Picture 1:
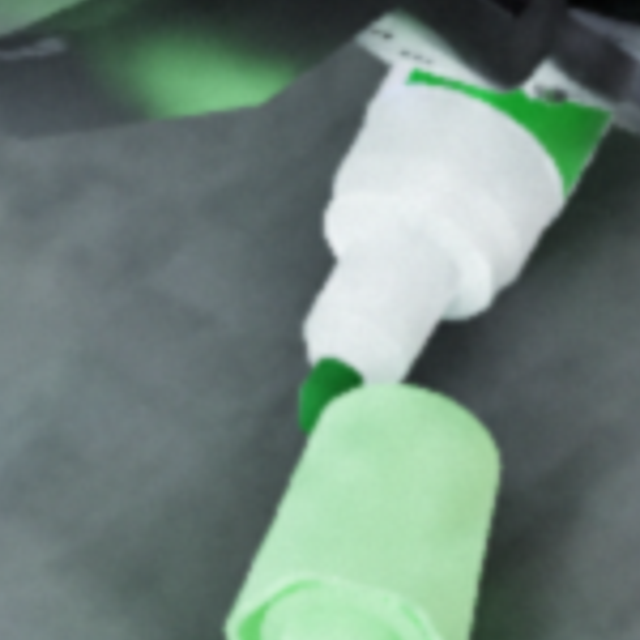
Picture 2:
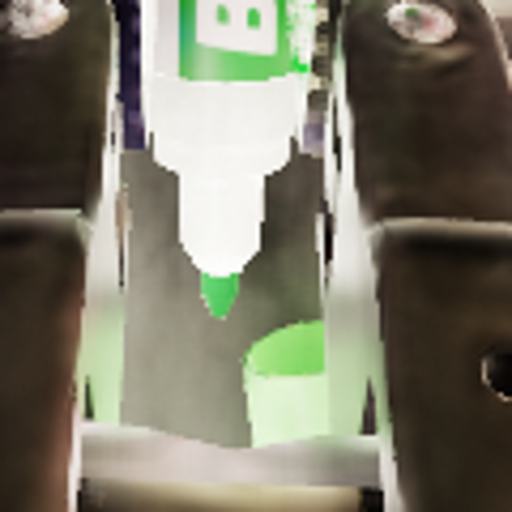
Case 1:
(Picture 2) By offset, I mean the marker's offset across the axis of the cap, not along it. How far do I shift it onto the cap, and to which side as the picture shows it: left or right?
9 mm to the right

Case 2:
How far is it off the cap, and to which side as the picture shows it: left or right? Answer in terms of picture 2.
9 mm to the left

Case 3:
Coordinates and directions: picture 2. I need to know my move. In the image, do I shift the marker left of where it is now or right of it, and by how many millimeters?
Right of it, 9 mm

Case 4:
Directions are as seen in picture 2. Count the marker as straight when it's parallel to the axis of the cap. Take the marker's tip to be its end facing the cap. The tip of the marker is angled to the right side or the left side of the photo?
It is angled to the left side.

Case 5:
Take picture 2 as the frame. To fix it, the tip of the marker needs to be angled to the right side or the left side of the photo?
It needs to be angled to the right side.

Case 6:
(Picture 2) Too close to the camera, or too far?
Too far.

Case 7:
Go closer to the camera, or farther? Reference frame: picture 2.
Closer.

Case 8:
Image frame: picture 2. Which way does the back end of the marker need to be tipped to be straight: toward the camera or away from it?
The back end needs to be tipped away from the camera.

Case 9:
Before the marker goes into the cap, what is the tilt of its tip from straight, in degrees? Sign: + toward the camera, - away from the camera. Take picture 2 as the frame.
-8.6°

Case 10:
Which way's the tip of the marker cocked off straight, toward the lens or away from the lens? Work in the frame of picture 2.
Away
